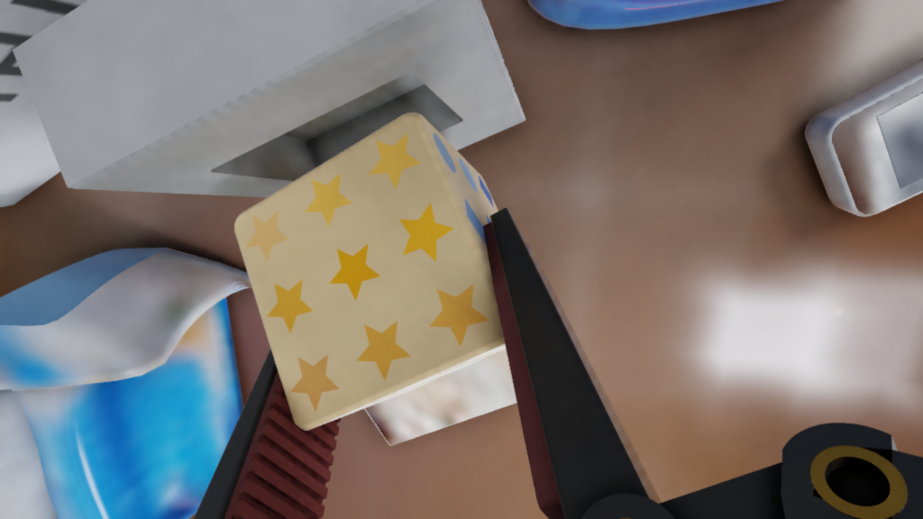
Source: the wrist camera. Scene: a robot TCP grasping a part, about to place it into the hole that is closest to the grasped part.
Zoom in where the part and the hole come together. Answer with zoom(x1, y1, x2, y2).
zoom(160, 0, 630, 470)
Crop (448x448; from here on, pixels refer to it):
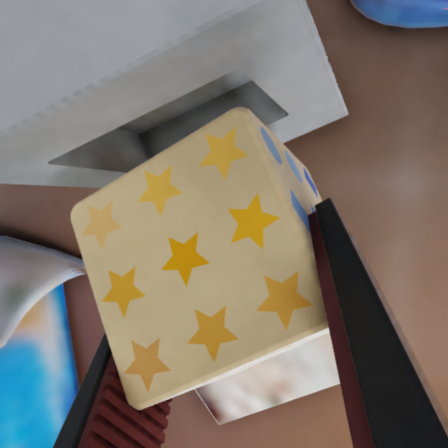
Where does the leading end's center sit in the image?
(202, 183)
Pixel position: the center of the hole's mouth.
(186, 135)
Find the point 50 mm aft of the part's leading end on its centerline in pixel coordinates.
(262, 335)
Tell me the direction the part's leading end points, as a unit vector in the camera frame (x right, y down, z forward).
[-0.39, -0.89, 0.23]
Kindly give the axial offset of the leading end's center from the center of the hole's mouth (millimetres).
15.5 mm
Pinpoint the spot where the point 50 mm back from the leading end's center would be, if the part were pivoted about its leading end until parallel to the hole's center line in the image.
(260, 333)
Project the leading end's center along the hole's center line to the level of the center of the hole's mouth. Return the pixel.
(184, 137)
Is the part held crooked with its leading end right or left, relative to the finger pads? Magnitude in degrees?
right, 0.7°
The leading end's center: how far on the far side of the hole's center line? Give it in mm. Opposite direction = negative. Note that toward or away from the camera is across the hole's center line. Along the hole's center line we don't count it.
1.0
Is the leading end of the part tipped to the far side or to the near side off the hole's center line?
far side
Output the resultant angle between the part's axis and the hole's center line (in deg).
14.7°
